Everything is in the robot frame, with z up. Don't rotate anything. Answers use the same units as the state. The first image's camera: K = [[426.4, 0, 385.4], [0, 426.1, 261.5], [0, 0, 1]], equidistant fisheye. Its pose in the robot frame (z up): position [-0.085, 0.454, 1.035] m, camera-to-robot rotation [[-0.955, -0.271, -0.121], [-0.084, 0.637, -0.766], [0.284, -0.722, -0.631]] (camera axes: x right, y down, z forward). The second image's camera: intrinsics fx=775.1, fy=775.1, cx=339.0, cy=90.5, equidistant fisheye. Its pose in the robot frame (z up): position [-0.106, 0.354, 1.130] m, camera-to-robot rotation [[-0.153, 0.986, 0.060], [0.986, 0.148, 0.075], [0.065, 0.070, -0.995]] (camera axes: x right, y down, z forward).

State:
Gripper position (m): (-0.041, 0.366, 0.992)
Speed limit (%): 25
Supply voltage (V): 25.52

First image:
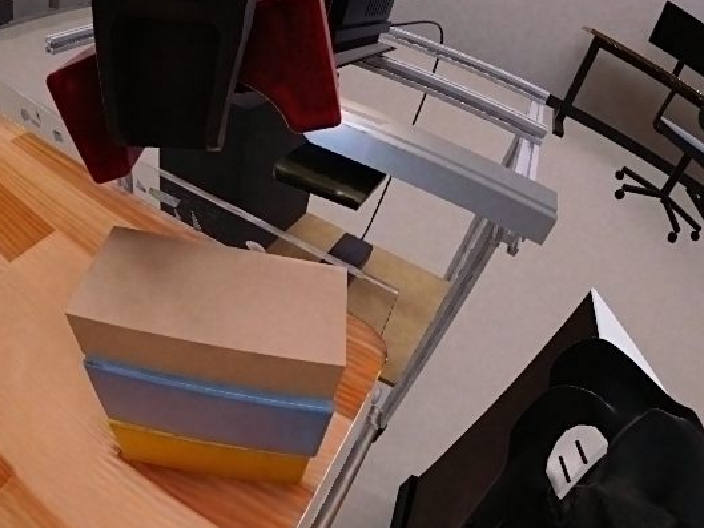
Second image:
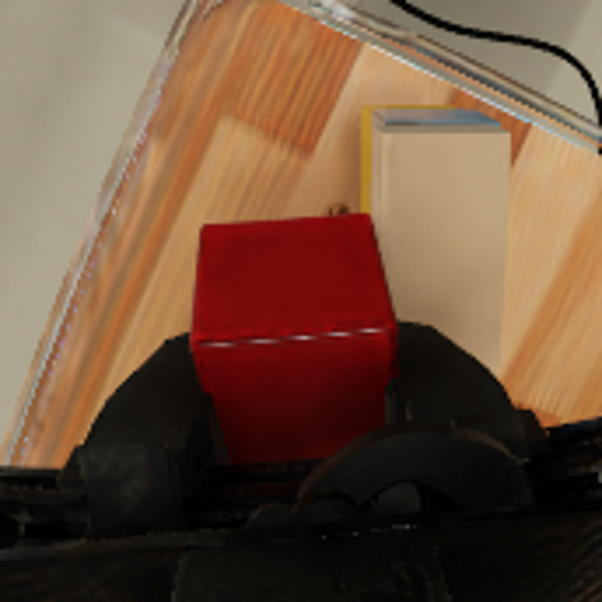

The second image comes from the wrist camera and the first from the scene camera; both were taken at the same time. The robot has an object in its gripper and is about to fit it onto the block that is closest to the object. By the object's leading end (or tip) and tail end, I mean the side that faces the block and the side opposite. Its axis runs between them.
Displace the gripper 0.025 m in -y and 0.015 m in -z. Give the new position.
(-0.041, 0.341, 0.977)
